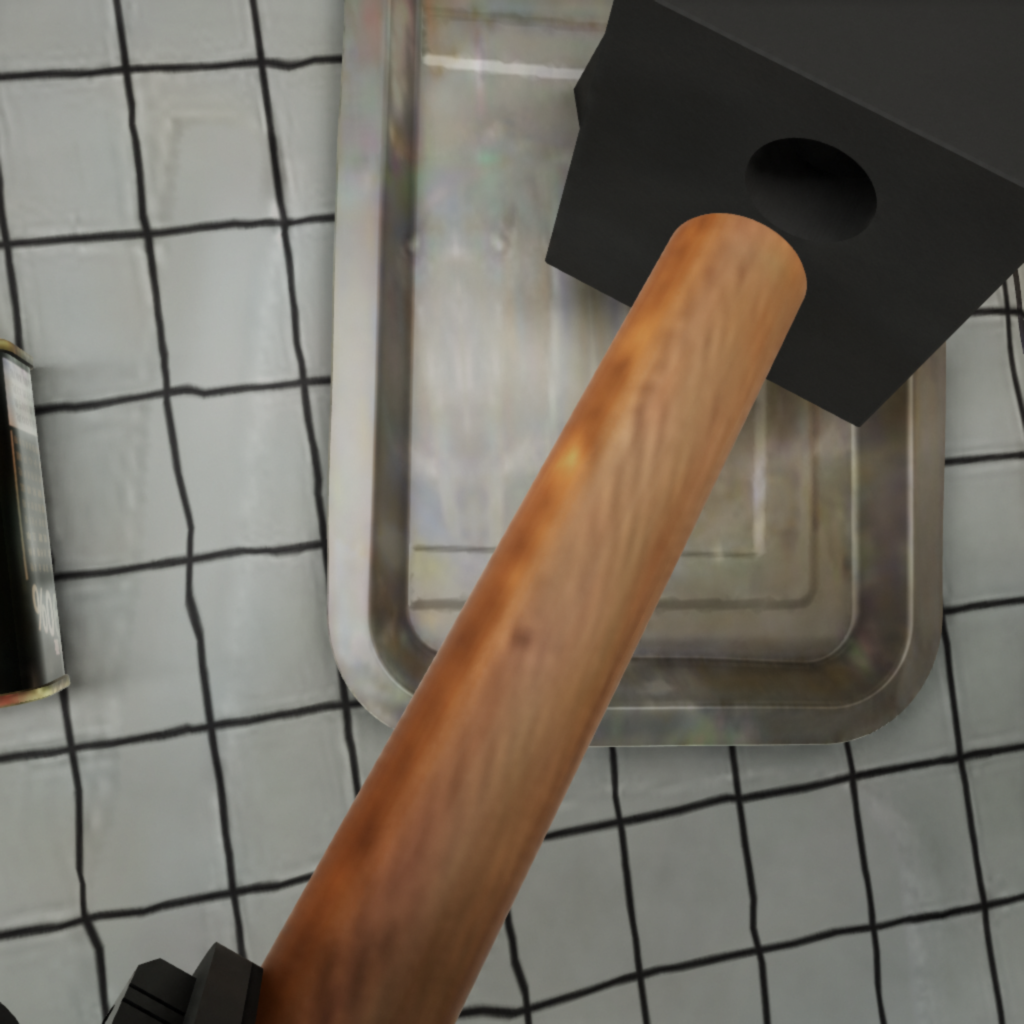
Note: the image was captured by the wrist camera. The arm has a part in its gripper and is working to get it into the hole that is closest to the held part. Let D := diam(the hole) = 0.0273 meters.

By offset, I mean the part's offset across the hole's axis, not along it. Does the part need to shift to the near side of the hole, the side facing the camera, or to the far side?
far
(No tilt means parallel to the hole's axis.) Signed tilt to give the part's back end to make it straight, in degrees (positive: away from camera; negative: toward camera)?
+4°
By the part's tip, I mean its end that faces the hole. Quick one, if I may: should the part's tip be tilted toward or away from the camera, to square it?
Toward
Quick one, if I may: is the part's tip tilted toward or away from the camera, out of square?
Away
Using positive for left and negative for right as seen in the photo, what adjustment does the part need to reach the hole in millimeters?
-5.3 mm
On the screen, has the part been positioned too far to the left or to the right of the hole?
It has been positioned too far to the left.
